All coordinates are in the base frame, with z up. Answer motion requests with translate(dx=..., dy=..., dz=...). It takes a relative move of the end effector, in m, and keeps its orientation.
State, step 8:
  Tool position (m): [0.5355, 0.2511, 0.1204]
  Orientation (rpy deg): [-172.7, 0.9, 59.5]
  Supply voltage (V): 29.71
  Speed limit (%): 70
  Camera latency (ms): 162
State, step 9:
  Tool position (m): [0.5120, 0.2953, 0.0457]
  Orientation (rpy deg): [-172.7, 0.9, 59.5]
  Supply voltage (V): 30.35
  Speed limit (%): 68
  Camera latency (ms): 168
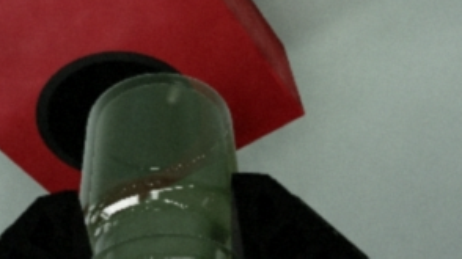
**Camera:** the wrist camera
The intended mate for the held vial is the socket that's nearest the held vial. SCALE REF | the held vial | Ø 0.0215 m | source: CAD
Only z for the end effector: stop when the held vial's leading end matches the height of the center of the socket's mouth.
translate(dx=0.0000, dy=0.0000, dz=-0.0040)
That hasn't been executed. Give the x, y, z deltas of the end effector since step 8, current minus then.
[-0.0235, 0.0442, -0.0747]
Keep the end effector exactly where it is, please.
translate(dx=0.0000, dy=0.0000, dz=0.0000)
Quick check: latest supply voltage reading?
30.35 V
